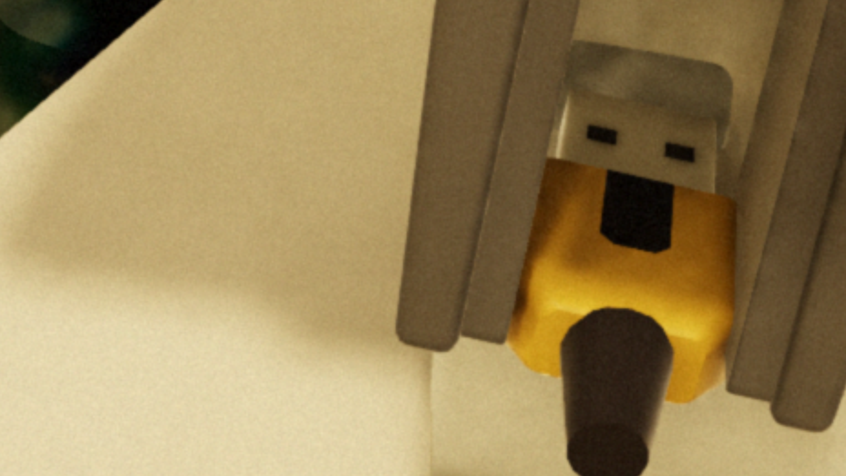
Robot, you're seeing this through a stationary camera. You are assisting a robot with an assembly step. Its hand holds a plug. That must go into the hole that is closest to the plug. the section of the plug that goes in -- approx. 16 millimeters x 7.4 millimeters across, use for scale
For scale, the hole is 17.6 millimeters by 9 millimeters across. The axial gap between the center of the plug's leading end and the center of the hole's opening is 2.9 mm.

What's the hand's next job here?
Swing the plug's back end 8.5° left and 4.0° to the far side, pivoting on its leading end. Turn it 9.7° counterclockwise, as seen from its back end. Shift the plug 2.0 mm left. Then push it straight in.
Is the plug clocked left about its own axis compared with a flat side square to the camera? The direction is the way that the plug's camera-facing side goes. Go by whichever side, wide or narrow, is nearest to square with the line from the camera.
no
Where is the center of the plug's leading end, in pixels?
(637, 125)
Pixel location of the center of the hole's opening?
(623, 94)
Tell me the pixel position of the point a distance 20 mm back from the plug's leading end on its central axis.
(624, 273)
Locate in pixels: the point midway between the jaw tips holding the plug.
(620, 297)
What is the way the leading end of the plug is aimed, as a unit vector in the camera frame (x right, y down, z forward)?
[0.08, -0.47, 0.88]
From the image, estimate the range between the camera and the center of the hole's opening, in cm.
16.1 cm
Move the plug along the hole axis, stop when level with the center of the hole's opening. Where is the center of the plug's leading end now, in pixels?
(645, 106)
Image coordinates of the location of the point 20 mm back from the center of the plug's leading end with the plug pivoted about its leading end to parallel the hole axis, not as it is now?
(579, 274)
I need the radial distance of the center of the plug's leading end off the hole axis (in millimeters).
2.0
